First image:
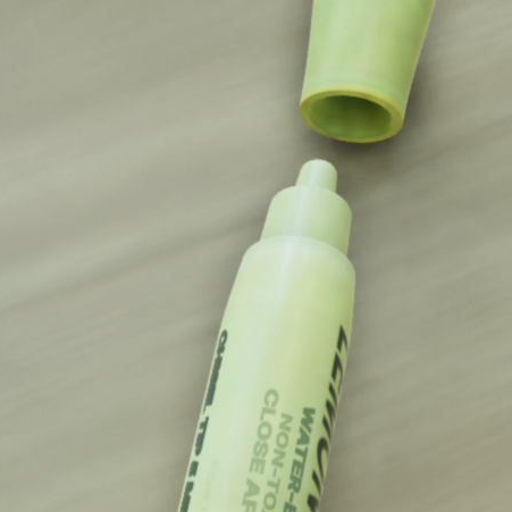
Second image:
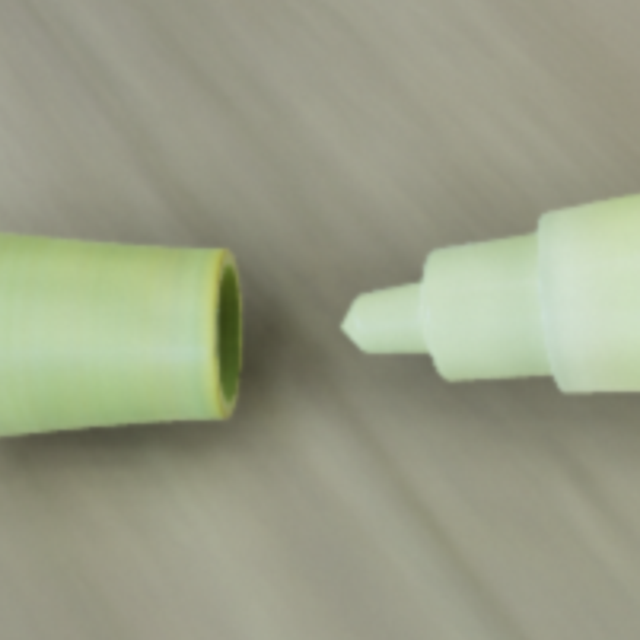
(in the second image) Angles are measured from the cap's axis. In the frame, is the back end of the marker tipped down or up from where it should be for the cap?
up
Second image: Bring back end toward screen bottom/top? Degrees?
Toward screen bottom, 6°
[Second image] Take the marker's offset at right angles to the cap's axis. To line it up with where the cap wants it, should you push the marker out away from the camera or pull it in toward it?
Push out
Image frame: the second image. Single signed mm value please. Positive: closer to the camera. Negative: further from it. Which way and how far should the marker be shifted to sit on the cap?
-7
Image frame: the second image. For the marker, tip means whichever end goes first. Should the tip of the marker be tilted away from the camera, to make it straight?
No
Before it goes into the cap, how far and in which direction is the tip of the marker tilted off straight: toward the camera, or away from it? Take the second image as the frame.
12° away from the camera
